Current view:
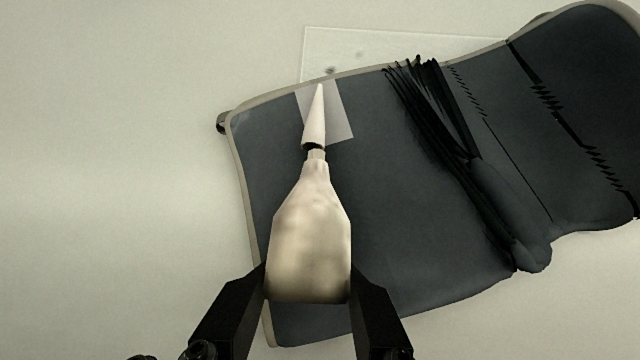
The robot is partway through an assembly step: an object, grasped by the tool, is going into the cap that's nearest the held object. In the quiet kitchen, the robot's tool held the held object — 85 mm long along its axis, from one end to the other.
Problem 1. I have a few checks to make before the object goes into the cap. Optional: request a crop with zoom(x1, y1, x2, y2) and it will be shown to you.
zoom(270, 110, 370, 210)
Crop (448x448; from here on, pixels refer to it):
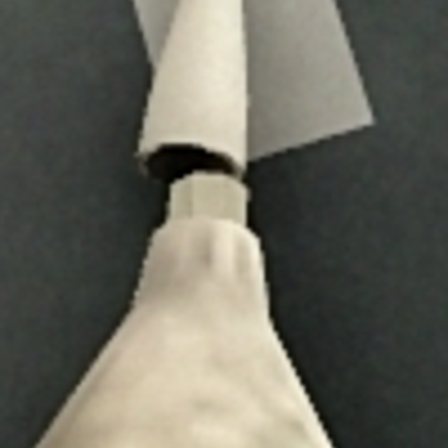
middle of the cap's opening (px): (189, 169)
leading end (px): (209, 195)
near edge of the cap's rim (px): (192, 147)
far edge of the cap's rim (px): (188, 189)
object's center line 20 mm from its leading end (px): (200, 315)
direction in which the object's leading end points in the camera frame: [0.05, -0.89, 0.45]
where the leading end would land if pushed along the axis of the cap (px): (211, 179)
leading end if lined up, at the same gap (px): (187, 185)
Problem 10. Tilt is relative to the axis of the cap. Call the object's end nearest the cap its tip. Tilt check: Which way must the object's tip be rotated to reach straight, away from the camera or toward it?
The tip must be rotated 8.4° toward the camera.
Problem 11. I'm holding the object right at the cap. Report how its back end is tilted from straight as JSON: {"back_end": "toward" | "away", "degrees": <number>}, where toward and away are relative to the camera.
{"back_end": "toward", "degrees": 8.4}
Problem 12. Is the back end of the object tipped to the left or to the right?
right
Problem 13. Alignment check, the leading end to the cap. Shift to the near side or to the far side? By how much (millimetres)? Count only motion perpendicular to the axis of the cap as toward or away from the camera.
near side, 2.4 mm
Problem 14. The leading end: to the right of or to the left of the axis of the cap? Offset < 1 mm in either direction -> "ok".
right
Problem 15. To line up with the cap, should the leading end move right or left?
left
